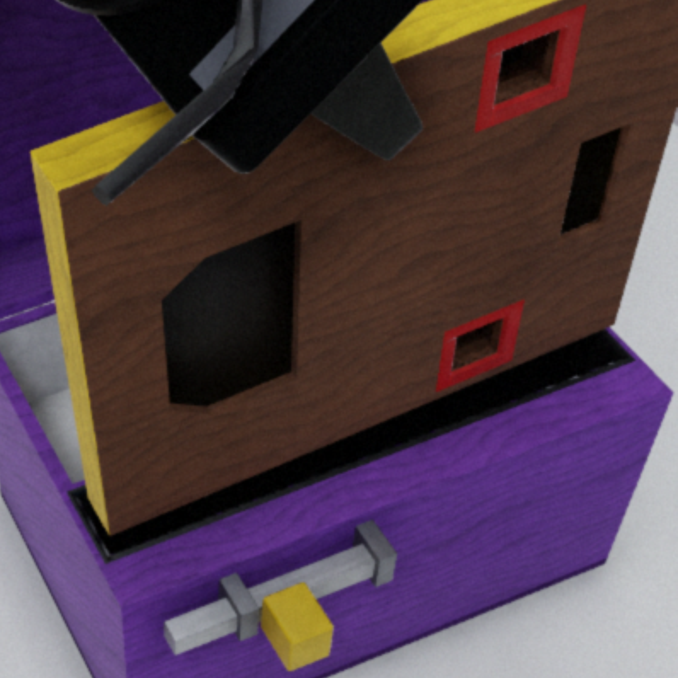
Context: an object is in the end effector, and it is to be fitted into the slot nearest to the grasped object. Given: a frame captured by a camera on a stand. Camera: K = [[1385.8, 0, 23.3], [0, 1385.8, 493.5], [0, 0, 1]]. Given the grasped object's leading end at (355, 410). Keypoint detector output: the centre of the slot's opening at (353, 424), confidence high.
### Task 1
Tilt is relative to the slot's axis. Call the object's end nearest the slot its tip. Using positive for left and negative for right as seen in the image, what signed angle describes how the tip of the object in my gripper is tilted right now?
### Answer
-2°
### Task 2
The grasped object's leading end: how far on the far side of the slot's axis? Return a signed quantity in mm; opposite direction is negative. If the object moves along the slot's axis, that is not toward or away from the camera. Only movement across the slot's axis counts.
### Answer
-5
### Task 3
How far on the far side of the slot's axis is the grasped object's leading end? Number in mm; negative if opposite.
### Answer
-5
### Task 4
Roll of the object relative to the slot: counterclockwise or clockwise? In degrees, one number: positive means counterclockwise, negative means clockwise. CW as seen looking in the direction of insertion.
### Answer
+1
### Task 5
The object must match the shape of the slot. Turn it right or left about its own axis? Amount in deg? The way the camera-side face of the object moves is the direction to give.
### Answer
1° left
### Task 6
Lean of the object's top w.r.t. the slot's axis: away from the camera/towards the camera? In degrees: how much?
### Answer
2° towards
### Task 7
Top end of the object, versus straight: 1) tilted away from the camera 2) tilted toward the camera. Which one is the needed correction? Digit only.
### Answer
1
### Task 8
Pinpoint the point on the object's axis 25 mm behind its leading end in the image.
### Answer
(360, 354)
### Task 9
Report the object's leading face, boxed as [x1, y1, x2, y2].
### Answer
[87, 292, 615, 537]
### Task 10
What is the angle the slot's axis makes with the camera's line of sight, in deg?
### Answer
41
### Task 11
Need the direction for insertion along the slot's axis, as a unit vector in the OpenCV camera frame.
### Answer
[0.10, 0.62, 0.78]
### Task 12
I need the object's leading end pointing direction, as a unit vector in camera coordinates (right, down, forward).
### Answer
[0.14, 0.60, 0.79]
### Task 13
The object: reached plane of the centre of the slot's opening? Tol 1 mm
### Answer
no
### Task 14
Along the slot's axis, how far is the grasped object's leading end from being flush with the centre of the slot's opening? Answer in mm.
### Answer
12 mm
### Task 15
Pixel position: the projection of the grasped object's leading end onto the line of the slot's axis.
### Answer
(357, 397)
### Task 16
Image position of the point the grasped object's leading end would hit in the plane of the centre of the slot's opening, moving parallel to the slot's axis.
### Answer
(351, 437)
